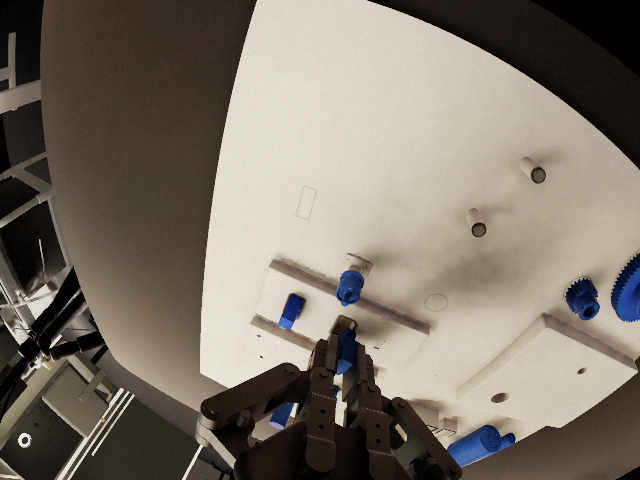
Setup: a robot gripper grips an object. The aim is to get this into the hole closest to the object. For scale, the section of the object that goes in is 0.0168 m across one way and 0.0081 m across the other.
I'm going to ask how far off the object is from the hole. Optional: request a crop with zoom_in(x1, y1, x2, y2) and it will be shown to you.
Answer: zoom_in(300, 290, 400, 390)
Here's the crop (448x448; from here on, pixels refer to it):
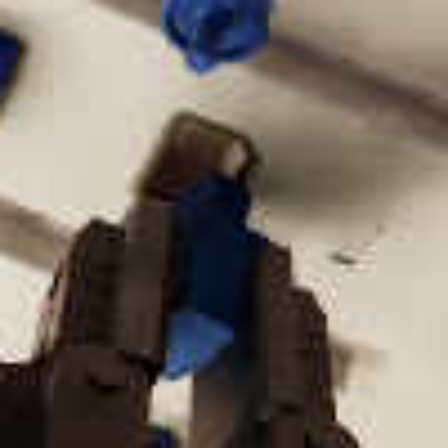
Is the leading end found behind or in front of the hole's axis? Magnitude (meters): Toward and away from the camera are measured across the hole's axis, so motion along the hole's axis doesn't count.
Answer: 0.0028 m behind
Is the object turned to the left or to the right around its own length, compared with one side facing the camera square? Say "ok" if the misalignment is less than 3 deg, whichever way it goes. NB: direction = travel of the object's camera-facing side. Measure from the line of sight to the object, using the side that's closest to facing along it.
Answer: Right
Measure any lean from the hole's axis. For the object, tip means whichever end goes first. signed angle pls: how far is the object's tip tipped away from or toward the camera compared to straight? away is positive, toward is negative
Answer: -6.0°
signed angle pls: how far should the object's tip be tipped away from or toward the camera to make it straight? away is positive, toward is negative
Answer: +6.0°
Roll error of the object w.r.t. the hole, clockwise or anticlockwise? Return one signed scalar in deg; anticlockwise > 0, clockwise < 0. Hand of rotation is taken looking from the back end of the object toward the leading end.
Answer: -14.4
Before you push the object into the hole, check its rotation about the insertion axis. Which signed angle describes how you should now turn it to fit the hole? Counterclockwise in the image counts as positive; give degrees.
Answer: +14.4°
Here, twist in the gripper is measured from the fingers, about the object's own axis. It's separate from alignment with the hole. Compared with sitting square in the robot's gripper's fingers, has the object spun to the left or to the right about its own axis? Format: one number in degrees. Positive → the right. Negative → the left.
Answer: 14.0
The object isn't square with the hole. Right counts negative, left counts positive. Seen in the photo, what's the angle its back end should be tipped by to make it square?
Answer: 3.5°
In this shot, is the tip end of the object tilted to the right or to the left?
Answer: It's tilted to the left.
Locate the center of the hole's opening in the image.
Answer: [196, 171]
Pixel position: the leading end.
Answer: [207, 201]
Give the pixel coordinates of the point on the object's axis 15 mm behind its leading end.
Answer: [190, 283]
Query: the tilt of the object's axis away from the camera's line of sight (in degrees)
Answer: 56.2
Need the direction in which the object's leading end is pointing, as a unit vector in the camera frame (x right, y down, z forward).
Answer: [0.21, -0.61, 0.76]
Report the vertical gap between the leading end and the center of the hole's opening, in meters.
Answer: 0.0030
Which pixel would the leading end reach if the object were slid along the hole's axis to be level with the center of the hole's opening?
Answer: [211, 187]
